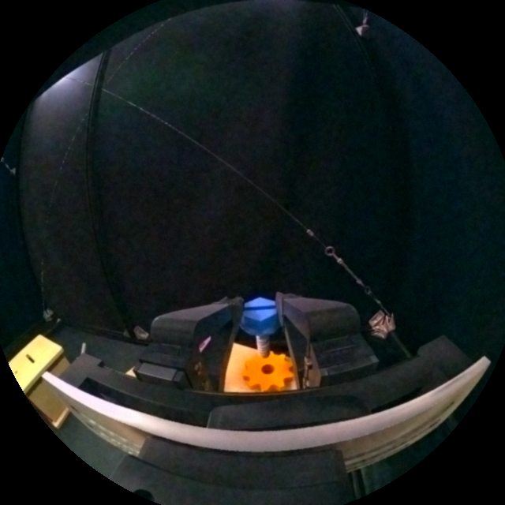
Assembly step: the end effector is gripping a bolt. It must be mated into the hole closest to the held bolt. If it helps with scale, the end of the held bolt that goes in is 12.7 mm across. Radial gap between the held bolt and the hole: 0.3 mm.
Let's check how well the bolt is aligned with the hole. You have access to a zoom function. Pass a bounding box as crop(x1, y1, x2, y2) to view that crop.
crop(200, 300, 300, 400)
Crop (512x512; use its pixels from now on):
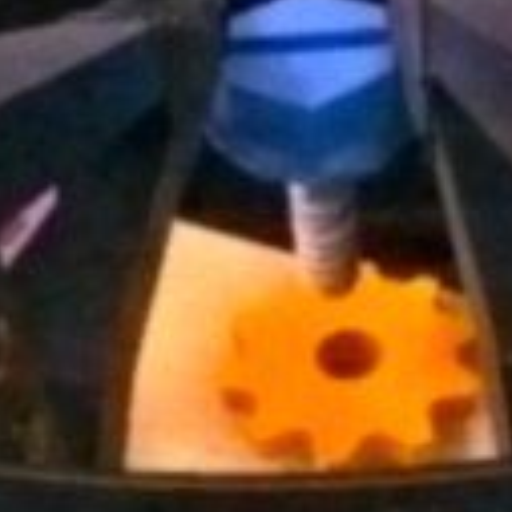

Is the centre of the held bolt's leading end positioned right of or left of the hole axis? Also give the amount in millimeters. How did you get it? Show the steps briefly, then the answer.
Leading end at (331, 275), hole at (349, 353)
Gap along the axis ≈ 25.1 mm
Pushed straight in, it lands at (339, 354)
Its miss has a component of 9.4 px left
Scale that way ≈ 5.01 px/mm
Offset = 9.4 / 5.01 = 1.9 mm
Answer: 1.9 mm left

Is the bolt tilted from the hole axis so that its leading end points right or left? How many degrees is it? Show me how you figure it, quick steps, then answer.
Leading end at (331, 275)
50 mm back along its center line: (313, 86)
If it were straight, that would be at (307, 63)
The difference has a component of 4.2 px right
At about 6.56 px/mm, that's 4.2 / 6.56 = 0.6 mm
Its top leans asin(0.6 / 50) = 1° that way, so its leading end points left
Answer: 1° left

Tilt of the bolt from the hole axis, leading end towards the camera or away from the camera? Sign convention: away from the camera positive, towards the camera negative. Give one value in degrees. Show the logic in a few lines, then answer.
Leading end at (331, 275)
50 mm back along its center line: (313, 86)
If it were straight, that would be at (307, 63)
The difference has a component of 22.1 px towards the camera
At about 3.76 px/mm, that's 22.1 / 3.76 = 5.9 mm
Its top leans asin(5.9 / 50) = 7° that way, so its leading end points away from the camera
Answer: 7

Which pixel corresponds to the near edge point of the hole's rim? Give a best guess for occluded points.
(352, 379)

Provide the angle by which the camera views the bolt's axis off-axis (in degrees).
35

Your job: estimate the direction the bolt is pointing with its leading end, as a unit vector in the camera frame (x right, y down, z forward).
[0.09, 0.91, 0.39]

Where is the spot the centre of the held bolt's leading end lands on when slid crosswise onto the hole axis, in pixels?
(341, 275)

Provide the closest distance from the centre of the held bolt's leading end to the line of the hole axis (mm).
1.9

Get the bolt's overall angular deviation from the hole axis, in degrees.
7
